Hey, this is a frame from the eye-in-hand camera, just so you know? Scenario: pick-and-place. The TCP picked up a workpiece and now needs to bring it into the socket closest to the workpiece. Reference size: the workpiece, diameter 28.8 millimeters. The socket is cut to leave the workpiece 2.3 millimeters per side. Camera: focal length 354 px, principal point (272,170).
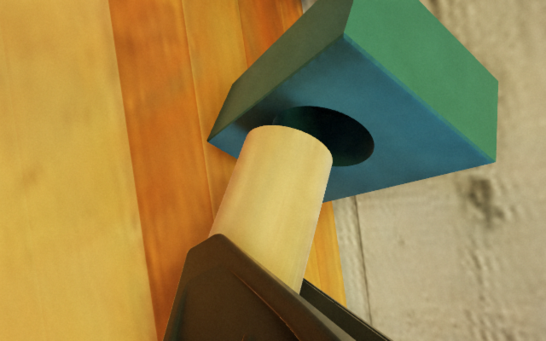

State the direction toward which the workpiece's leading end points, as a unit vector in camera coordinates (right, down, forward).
[0.29, -0.87, 0.41]
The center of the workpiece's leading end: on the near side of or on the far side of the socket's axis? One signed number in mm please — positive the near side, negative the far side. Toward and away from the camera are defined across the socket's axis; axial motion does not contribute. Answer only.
-2.3
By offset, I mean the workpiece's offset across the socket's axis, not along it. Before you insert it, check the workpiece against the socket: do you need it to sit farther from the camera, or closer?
Closer
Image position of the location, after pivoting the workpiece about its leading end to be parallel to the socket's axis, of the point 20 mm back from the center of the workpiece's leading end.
(270,205)
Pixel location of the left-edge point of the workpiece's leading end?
(246,137)
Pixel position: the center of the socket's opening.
(321,139)
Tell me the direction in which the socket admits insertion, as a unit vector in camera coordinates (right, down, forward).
[0.29, -0.86, 0.42]
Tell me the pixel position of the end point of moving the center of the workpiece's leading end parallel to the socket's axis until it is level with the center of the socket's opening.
(293,135)
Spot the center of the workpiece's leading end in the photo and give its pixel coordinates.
(288,150)
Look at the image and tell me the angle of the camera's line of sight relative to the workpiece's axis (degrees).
62°
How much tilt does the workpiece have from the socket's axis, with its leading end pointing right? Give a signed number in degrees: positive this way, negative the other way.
-1
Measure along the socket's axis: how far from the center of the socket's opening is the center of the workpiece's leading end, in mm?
6.0 mm
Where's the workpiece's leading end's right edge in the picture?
(332,162)
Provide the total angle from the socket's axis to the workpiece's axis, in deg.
1°
